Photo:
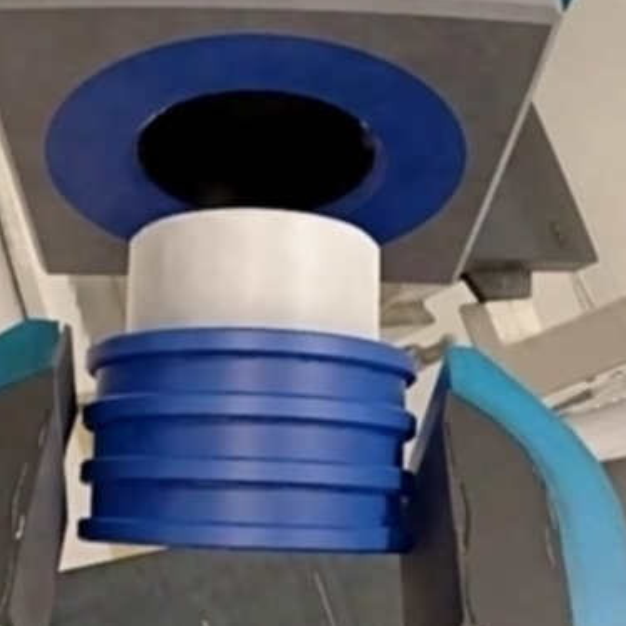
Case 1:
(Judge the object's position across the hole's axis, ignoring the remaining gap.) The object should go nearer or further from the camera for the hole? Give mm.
Further, 3 mm.

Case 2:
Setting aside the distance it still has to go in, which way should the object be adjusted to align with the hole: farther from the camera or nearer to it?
Farther

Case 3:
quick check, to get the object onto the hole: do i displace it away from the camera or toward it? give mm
away from the camera, 3 mm

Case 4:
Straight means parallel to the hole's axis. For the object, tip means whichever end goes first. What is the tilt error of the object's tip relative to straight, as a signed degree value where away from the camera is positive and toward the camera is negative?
-14°

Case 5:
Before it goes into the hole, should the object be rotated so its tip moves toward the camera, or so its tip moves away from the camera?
It should be rotated so its tip moves away from the camera.
